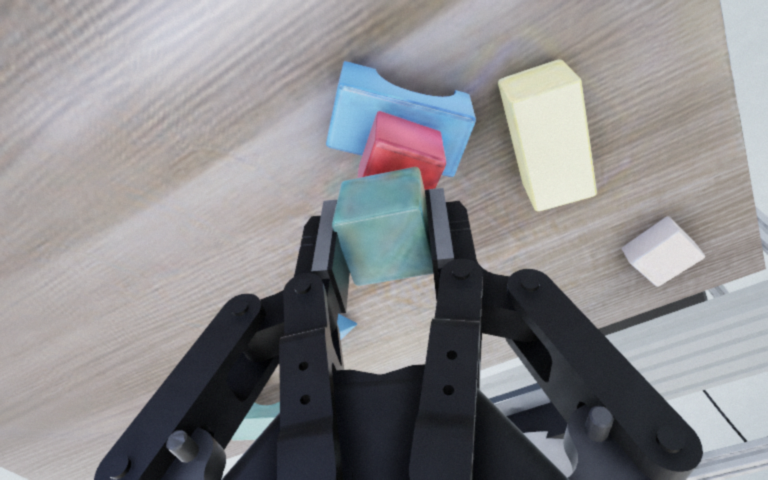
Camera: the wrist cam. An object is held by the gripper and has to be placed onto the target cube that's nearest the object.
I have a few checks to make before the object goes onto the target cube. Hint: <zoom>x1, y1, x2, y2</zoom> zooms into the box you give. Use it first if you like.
<zoom>300, 100, 470, 270</zoom>
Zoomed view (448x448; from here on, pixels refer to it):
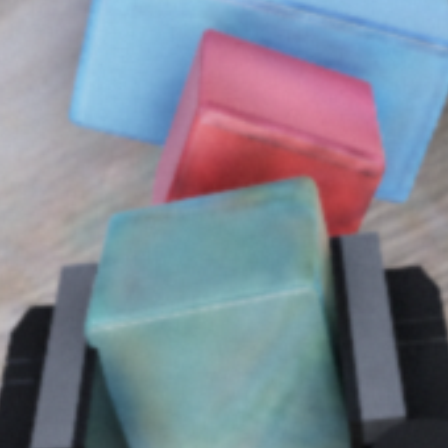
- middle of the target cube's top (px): (262, 220)
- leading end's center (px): (232, 276)
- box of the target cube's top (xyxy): [139, 107, 391, 320]
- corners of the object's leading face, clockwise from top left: (104, 211), (315, 169), (352, 337), (158, 371)
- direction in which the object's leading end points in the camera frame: [0.03, -0.60, 0.80]
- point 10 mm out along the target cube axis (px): (263, 255)
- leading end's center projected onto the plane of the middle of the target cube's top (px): (232, 253)
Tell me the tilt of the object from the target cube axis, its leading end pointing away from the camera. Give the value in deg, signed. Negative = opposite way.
0.3
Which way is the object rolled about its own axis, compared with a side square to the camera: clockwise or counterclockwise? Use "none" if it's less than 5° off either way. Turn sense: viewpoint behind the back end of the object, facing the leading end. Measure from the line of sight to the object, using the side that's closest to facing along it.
counterclockwise
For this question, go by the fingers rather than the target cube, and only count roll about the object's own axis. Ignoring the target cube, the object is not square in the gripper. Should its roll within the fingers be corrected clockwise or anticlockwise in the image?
Clockwise
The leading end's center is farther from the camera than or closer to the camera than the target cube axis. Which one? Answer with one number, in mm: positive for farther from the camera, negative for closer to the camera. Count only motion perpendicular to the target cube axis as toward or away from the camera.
5.7
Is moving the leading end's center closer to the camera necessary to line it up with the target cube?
yes
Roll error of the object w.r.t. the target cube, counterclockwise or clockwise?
counterclockwise
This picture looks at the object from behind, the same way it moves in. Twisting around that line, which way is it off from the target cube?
Counterclockwise.
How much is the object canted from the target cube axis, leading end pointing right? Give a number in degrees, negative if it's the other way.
0.9
